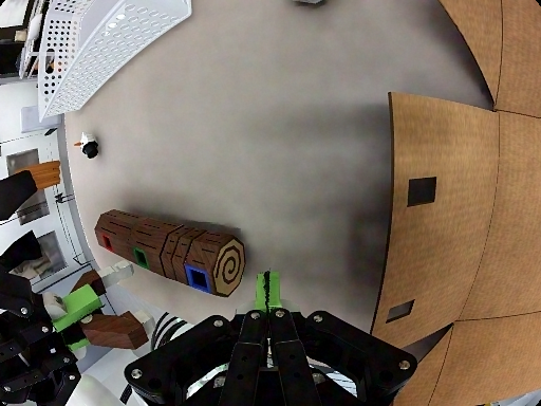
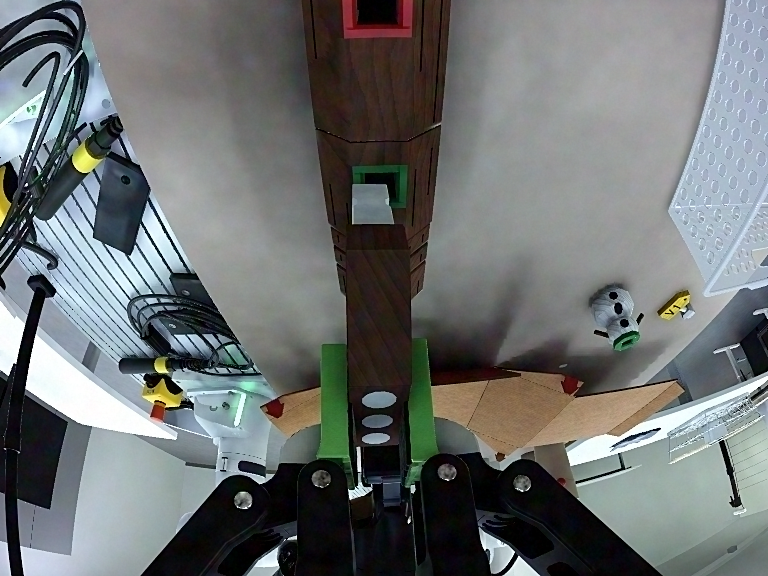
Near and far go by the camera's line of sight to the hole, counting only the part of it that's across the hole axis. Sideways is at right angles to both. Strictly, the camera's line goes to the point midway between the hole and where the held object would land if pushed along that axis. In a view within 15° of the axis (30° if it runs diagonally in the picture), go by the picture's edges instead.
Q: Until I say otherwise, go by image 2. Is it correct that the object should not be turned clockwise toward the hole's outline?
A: Yes

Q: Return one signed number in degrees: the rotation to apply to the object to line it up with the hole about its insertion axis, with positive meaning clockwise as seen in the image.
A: -4

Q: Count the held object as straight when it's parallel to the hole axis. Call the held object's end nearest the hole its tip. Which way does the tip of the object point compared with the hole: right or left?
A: Left

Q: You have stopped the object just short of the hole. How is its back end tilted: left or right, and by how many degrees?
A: Right, 2°

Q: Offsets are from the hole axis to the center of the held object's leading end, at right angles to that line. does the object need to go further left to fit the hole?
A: no

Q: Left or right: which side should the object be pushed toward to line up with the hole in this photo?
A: right

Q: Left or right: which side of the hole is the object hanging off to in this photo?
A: left

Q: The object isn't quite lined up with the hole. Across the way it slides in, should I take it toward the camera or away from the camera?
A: away

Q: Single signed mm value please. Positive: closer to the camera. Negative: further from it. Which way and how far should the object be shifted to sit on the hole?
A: -4.5

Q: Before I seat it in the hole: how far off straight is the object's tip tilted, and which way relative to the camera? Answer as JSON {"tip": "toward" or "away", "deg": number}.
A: {"tip": "away", "deg": 8}

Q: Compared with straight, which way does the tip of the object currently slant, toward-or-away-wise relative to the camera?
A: Away from the camera

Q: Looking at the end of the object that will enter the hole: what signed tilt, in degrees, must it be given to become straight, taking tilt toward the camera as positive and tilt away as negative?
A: 8°
